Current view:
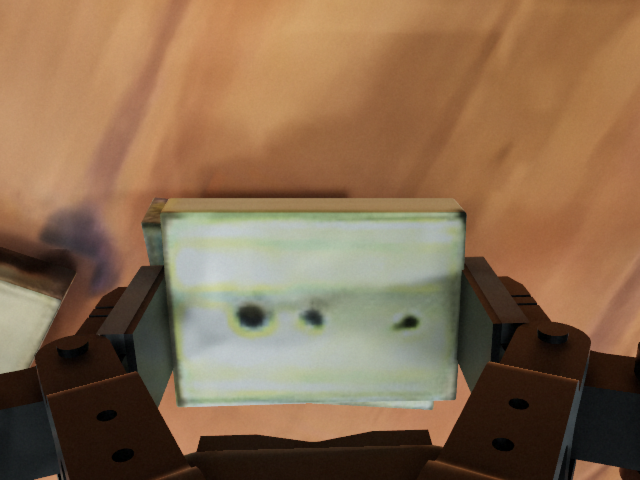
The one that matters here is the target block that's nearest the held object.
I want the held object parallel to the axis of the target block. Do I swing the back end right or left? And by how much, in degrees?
1 degree right
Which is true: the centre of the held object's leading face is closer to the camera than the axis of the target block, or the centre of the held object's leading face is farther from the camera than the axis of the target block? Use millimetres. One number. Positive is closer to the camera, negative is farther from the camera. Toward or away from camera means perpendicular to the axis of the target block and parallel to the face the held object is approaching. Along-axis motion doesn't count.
10
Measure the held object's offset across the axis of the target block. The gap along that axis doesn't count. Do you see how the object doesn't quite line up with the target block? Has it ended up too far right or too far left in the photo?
It's ended up too far right.
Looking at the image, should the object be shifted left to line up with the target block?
Yes
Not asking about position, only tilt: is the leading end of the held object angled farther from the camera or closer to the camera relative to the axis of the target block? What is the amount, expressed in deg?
4 degrees farther
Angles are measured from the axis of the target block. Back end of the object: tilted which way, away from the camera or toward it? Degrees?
Toward the camera, 4°
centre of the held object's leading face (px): (312, 292)
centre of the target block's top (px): (298, 323)
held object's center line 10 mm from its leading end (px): (312, 311)
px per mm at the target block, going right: 4.1
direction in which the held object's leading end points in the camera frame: [-0.01, -0.34, 0.94]
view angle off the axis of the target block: 32 degrees
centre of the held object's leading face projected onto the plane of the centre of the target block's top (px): (312, 287)
